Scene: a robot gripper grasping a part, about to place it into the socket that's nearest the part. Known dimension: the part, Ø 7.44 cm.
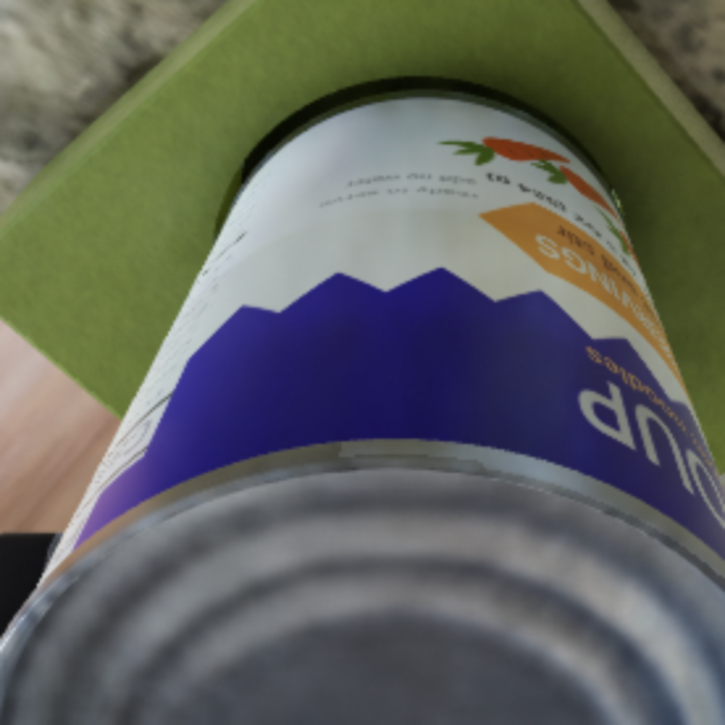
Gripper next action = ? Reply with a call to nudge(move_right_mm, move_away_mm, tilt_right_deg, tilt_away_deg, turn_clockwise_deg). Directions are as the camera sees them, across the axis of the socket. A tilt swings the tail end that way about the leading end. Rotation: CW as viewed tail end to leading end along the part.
nudge(-1.0, -0.7, 0, 5, 0)

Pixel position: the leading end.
(426, 294)

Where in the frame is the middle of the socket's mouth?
(422, 275)

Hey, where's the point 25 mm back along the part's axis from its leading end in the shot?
(423, 360)

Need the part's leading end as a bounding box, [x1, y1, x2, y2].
[214, 89, 635, 475]

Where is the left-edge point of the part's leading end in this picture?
(214, 281)

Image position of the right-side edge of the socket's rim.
(629, 289)

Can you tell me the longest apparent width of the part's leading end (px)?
422

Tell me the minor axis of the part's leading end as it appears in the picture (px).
384

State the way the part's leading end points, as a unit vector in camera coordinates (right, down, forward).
[-0.02, -0.34, 0.94]

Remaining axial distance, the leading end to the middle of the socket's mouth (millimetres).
5 mm

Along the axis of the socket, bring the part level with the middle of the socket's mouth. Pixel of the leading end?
(427, 279)

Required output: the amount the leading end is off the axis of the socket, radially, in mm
1
